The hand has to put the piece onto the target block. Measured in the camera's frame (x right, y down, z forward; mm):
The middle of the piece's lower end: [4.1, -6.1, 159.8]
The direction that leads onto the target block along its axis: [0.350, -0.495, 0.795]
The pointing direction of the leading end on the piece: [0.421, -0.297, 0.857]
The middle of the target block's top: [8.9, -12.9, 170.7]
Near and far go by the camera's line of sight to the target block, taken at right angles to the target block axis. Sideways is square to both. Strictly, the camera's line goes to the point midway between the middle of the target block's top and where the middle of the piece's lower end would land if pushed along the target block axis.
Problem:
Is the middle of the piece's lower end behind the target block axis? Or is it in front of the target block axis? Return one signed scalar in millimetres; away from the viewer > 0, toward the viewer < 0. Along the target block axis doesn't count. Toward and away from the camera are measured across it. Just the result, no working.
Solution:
0.0
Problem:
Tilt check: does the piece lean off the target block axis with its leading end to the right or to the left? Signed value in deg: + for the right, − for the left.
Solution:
10
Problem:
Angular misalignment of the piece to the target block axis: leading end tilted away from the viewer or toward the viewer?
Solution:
Away
